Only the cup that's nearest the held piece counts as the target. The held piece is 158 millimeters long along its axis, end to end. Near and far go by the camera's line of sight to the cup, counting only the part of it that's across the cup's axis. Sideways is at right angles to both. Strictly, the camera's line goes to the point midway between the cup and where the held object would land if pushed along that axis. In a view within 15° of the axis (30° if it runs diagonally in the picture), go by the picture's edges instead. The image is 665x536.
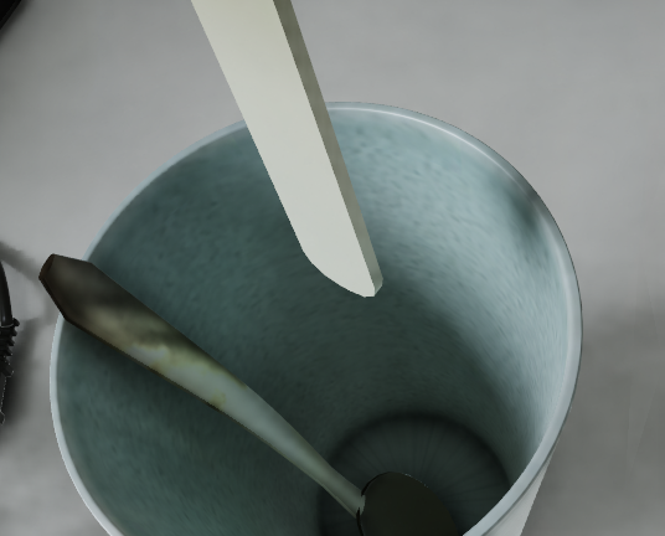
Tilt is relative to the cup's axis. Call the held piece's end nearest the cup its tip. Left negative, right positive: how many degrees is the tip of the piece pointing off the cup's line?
-2.9°

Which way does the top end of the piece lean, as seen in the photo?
Right

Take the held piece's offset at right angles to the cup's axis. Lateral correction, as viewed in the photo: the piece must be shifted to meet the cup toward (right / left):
Left

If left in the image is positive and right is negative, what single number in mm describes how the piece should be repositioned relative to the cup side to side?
+11.8 mm

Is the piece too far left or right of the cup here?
right

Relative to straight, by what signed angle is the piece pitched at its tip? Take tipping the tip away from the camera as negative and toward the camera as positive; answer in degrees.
+3.0°

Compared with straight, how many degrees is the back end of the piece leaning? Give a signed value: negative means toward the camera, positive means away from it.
+3.0°
